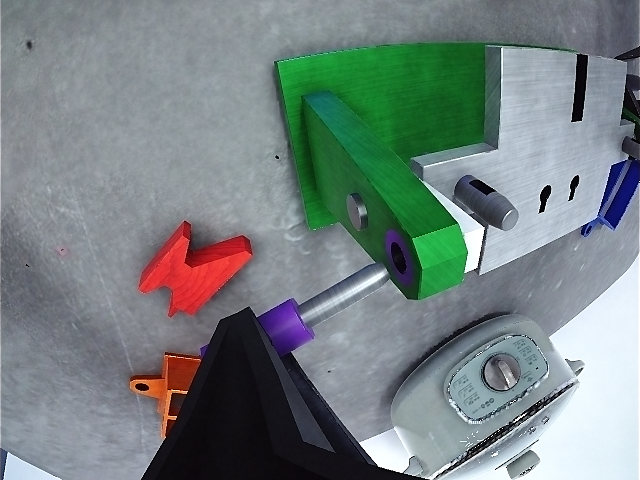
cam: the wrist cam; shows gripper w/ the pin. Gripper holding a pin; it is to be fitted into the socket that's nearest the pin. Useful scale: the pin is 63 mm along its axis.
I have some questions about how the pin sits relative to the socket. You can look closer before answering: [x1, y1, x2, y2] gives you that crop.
[270, 200, 430, 360]
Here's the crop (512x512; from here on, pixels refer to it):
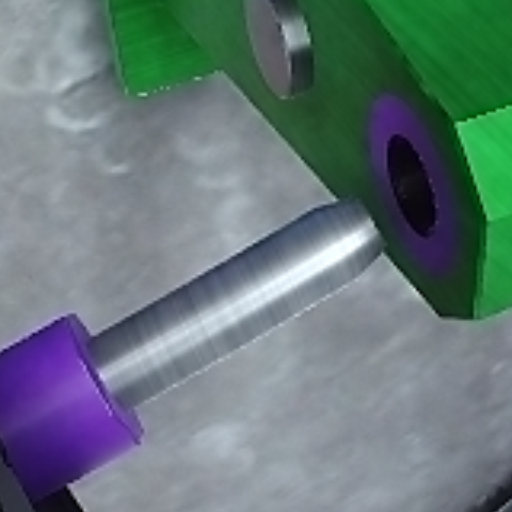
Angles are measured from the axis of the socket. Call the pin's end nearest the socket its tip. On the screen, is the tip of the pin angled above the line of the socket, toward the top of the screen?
Yes
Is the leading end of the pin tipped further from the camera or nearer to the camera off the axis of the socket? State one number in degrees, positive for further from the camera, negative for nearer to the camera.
-8
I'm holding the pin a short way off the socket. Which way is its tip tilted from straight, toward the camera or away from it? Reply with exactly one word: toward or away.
toward
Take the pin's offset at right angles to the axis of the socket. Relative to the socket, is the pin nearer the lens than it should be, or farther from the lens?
Farther
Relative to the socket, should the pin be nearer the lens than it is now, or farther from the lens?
Nearer
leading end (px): (371, 222)
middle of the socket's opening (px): (412, 186)
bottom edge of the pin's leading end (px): (388, 252)
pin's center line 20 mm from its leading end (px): (189, 329)
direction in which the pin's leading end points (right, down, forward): [0.86, -0.50, 0.02]
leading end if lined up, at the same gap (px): (372, 199)
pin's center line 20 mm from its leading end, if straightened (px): (171, 289)
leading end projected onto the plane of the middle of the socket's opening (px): (409, 208)
